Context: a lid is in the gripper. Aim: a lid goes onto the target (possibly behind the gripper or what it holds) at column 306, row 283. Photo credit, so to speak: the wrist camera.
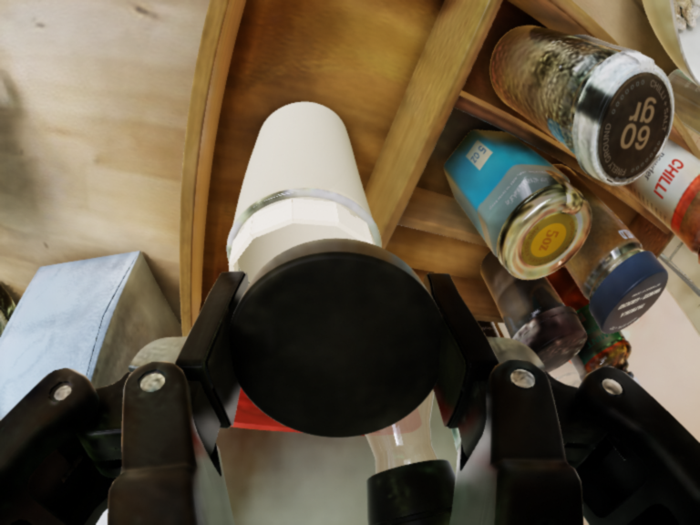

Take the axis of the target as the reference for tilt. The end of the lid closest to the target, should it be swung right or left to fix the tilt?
It should be swung left.
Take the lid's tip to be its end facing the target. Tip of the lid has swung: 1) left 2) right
2
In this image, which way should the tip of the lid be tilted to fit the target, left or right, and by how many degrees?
Left, 4 degrees
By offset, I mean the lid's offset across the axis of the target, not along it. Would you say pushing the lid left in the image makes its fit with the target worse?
No
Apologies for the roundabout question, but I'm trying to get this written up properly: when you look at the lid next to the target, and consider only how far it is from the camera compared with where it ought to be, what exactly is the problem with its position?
It's too far from the camera
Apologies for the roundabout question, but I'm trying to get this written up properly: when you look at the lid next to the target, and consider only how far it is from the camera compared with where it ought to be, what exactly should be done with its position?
Move it closer to the camera
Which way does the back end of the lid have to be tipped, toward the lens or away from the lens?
Away from the lens
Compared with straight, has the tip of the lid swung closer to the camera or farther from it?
farther
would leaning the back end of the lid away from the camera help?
yes
